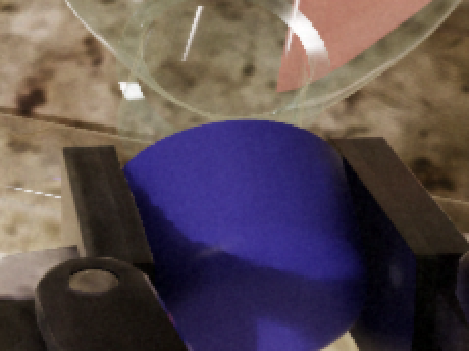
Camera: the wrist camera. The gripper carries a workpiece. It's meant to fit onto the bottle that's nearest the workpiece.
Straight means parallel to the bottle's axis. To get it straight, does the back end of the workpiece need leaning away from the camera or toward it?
Toward the camera

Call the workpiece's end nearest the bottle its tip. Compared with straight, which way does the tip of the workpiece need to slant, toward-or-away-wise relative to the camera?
Away from the camera

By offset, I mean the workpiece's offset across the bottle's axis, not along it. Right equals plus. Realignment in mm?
-4 mm

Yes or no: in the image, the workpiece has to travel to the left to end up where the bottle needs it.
Yes

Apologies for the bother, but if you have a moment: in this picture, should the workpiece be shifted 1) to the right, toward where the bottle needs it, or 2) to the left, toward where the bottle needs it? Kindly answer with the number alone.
2

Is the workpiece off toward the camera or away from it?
toward

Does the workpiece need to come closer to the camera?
No.

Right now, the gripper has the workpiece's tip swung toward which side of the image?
Left

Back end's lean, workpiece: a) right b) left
a

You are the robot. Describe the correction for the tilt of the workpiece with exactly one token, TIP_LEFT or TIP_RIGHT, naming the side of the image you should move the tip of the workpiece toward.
TIP_RIGHT
